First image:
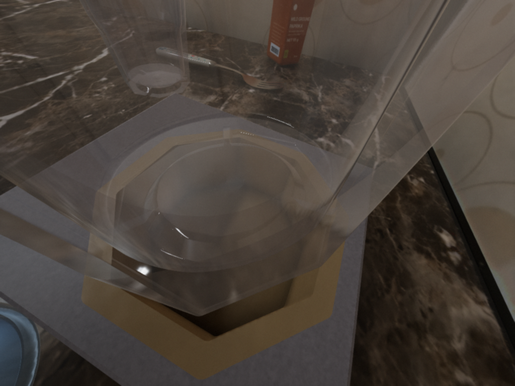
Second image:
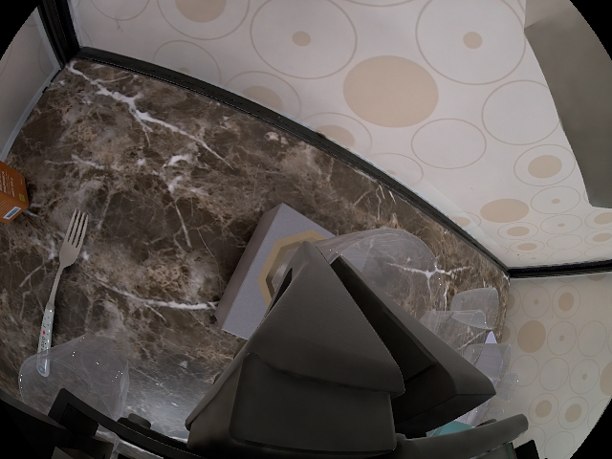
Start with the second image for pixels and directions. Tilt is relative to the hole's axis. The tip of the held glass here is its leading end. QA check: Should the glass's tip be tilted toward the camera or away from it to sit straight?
The tip should be tilted 6° toward the camera.
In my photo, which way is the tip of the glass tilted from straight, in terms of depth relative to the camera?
Away from the camera
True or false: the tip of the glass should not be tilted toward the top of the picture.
True
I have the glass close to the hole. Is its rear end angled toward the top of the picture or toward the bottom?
Bottom
